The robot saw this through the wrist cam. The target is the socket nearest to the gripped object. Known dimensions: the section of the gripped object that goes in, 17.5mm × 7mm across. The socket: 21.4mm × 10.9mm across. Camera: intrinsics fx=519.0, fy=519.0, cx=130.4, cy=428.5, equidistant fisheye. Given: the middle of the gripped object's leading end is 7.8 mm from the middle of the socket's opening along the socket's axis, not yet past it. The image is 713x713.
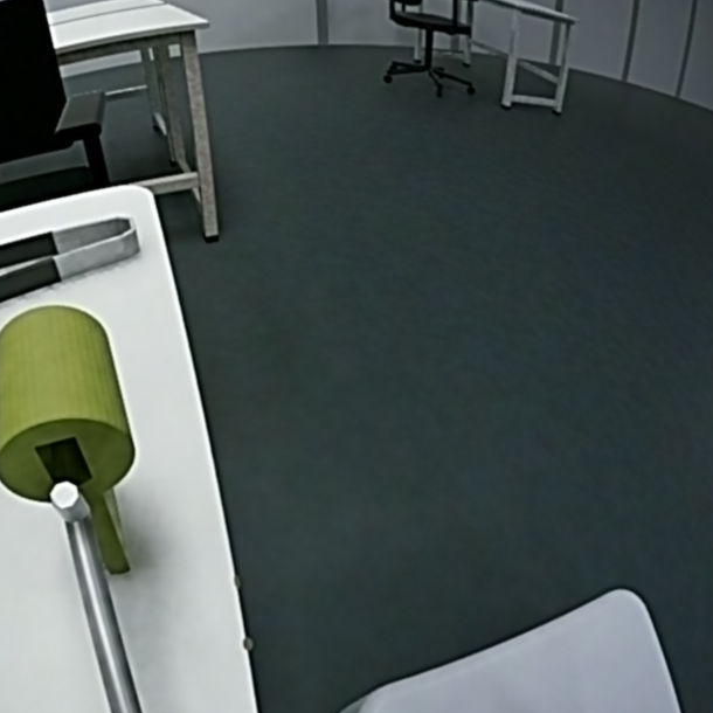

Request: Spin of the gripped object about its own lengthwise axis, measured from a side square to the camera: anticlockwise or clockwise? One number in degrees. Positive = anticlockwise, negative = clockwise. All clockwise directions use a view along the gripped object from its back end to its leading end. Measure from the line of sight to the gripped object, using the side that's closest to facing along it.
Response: +8

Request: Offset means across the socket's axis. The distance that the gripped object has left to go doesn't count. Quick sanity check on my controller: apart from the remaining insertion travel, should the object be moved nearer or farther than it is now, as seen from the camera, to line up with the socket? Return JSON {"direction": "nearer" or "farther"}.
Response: {"direction": "nearer"}

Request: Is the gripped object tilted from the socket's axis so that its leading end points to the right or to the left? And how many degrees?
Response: 4° left

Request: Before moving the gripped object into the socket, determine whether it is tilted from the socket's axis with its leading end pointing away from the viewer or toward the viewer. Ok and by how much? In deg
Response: 9° toward

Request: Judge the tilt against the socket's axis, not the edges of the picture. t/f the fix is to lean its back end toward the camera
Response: true
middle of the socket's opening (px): x=65, y=465
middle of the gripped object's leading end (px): x=69, y=495
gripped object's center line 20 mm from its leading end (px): x=85, y=566
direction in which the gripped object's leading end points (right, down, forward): [-0.25, -0.83, 0.50]
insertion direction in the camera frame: [-0.18, -0.76, 0.63]
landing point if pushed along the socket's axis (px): x=66, y=471
